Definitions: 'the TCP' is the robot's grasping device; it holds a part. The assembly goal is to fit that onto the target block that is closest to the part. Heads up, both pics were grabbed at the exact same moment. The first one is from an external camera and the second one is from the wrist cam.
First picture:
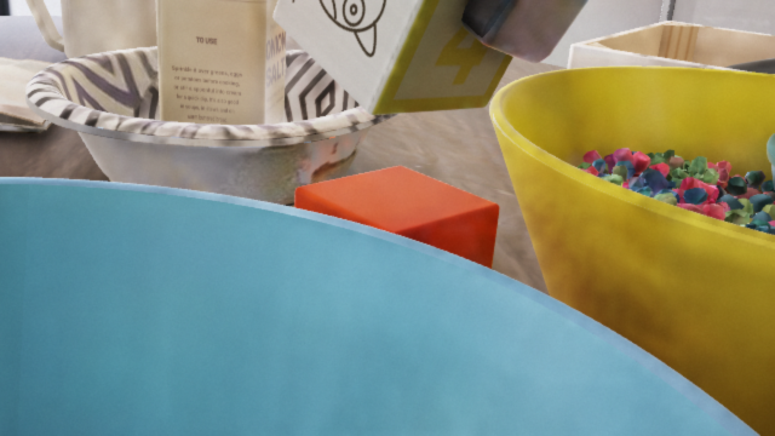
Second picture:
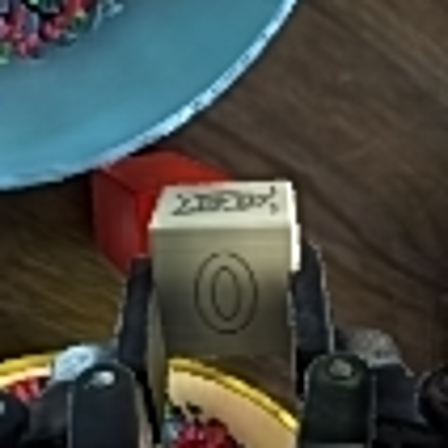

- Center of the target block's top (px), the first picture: (397, 194)
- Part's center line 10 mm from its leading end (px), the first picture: (402, 15)
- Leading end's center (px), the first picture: (380, 65)
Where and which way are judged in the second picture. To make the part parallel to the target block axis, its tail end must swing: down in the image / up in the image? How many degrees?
Up, 6°
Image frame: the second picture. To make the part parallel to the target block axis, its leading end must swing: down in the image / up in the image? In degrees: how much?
Down, 6°
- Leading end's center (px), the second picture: (229, 242)
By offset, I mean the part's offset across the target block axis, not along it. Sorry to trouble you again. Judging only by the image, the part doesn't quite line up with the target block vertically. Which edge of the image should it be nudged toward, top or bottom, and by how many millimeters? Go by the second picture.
Bottom, 5.4 mm
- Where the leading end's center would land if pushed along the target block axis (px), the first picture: (371, 197)
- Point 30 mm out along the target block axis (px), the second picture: (232, 271)
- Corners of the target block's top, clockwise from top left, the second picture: (135, 193), (241, 181), (245, 285), (143, 301)
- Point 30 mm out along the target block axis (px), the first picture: (410, 37)
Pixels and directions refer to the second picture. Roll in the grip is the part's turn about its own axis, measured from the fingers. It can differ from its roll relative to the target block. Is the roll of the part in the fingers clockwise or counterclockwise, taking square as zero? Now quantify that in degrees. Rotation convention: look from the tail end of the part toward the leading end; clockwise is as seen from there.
Clockwise, 1°
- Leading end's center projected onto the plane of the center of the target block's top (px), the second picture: (196, 220)
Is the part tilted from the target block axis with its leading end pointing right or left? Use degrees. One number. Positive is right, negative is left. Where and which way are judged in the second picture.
+22
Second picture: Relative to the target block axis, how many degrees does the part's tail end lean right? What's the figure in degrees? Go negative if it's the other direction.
-22
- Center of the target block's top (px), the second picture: (192, 241)
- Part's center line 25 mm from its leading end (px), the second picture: (226, 284)
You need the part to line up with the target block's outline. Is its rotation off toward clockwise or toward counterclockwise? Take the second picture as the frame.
It's off toward counterclockwise.
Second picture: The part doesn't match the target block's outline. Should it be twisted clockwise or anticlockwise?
clockwise
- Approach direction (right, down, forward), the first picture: [-0.07, 0.93, 0.37]
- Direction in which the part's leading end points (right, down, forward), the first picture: [-0.38, 0.75, 0.53]
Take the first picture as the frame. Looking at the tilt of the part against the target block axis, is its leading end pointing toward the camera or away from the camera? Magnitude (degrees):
Away, 13°
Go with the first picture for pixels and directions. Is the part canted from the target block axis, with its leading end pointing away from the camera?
Yes
